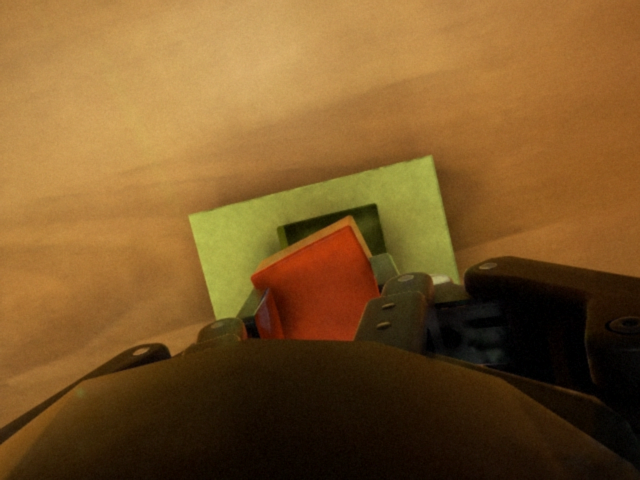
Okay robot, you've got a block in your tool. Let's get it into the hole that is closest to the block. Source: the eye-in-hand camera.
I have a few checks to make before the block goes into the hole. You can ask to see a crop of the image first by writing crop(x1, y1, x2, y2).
crop(160, 110, 430, 380)
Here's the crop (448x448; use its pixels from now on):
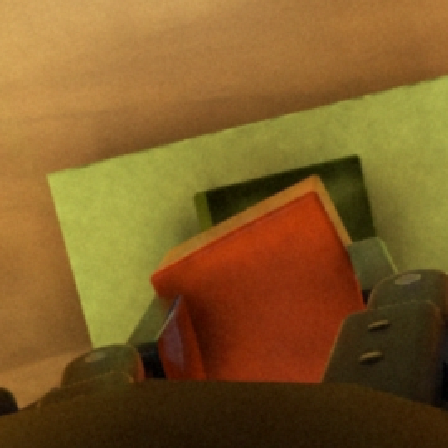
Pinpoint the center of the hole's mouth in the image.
(294, 256)
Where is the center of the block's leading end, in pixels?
(279, 284)
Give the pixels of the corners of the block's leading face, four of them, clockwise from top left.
(166, 250), (317, 172), (392, 318), (243, 391)
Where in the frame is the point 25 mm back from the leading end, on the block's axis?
(275, 313)
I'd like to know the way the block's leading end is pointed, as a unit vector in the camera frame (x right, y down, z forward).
[0.05, -0.15, 0.99]
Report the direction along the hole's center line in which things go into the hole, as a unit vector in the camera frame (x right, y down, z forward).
[0.08, -0.12, 0.99]
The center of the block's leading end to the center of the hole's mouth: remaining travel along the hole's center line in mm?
Hard to tell from nearly end-on: about 0 to 6 mm. A side view would settle it.
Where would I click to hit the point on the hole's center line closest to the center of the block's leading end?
(294, 257)
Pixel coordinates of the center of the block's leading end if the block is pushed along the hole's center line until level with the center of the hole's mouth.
(280, 283)
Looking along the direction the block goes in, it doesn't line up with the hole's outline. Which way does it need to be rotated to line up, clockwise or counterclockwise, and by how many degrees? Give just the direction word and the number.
clockwise 14
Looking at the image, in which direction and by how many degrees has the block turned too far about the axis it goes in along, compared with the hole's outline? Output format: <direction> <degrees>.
counterclockwise 14
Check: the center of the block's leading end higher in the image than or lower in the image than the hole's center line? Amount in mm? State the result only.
lower, 6.1 mm
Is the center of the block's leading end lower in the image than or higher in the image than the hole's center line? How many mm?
lower, 6.1 mm
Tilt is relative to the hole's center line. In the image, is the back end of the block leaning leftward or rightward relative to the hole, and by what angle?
Rightward, 2°
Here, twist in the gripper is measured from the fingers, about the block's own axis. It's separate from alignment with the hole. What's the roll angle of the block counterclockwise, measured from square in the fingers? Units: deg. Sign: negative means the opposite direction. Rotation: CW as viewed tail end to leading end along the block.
13
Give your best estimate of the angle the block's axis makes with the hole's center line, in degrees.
3°
